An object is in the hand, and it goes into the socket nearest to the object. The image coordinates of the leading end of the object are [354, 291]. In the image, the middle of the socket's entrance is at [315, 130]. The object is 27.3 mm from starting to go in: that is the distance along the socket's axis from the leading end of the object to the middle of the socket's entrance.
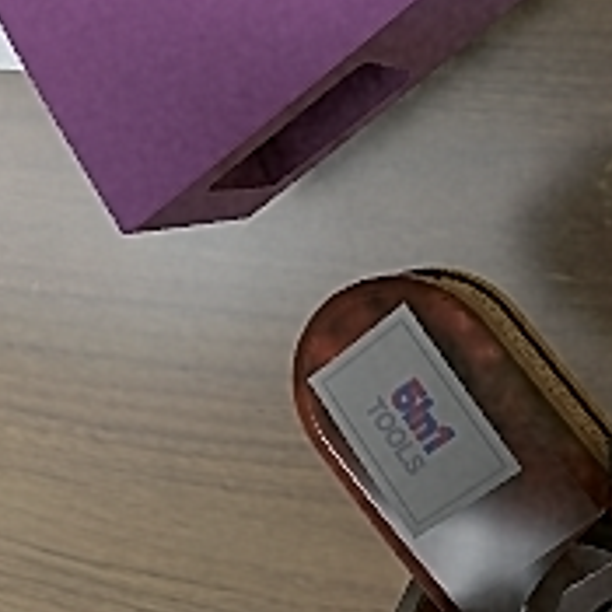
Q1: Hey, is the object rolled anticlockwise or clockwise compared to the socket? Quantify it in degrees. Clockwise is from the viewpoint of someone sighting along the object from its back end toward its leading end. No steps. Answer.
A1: Clockwise, 2 deg
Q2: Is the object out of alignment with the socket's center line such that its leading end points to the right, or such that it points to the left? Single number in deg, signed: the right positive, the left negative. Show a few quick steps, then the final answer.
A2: Leading end at [354, 291]
50 mm back along its center line: [558, 541]
If it were straight, that would be at [542, 548]
The difference has a component of 17.7 px to the right
At about 6.69 px/mm, that's 17.7 / 6.69 = 2.6 mm
Its back end leans asin(2.6 / 50) = 3° that way, so its leading end points to the left
Final answer: -3
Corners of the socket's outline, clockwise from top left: [200, 192], [363, 60], [417, 73], [276, 186]
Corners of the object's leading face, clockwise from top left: [290, 326], [355, 271], [410, 261], [353, 309]
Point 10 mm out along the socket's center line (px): [348, 177]
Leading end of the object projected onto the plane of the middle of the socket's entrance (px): [257, 151]
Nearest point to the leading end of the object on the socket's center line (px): [408, 260]
